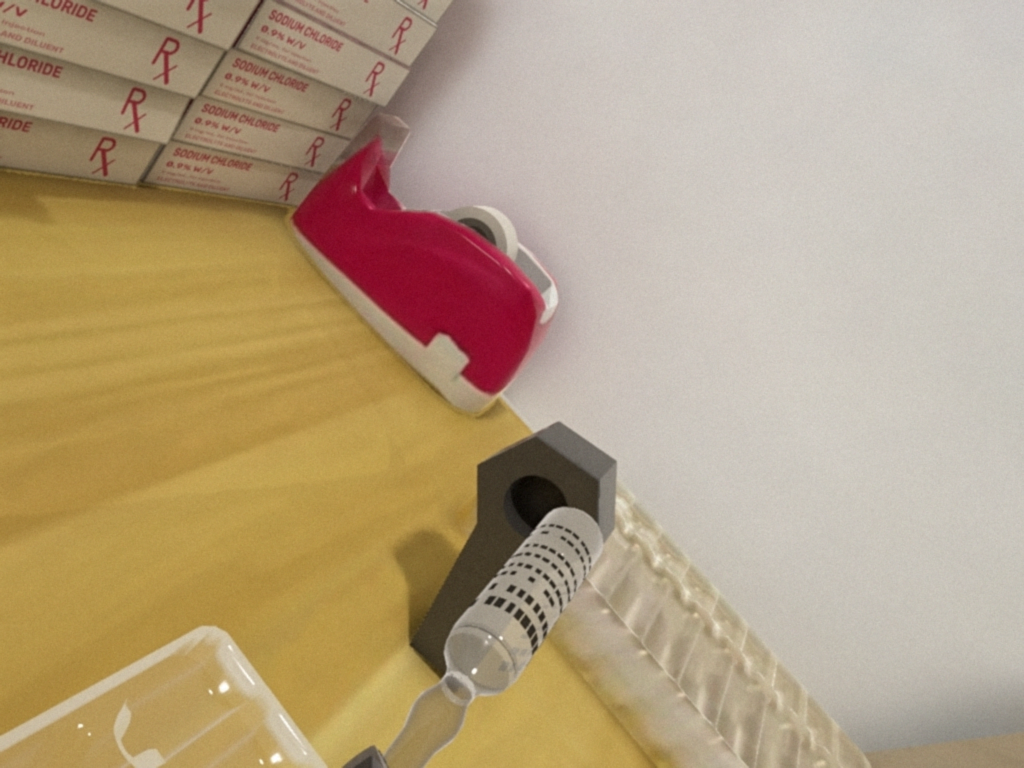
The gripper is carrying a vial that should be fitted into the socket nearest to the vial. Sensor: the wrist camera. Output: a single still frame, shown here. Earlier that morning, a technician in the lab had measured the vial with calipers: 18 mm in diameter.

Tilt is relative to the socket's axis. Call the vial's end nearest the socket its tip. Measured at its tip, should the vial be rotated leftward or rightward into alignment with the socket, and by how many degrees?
Leftward, 7°

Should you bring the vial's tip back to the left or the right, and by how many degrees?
The left, 7°

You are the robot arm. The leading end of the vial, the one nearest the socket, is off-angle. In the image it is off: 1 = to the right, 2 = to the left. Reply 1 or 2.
1

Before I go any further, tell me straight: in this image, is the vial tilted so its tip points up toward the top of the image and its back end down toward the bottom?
Yes

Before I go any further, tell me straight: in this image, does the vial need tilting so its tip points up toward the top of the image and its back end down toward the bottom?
No

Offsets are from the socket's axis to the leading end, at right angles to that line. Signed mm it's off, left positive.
-14.0 mm

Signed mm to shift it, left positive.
14.0 mm

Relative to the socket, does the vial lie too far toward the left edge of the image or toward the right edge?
It lies too far toward the right edge.

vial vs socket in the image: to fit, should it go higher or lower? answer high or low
high

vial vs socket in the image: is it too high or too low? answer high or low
low

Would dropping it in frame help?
No
